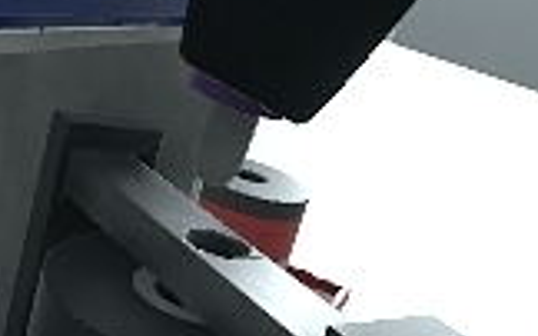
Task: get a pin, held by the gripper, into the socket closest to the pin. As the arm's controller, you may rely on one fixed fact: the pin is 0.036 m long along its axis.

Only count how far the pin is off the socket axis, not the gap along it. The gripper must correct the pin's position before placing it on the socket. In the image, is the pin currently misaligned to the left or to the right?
To the left

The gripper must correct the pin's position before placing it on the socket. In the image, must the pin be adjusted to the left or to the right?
To the right
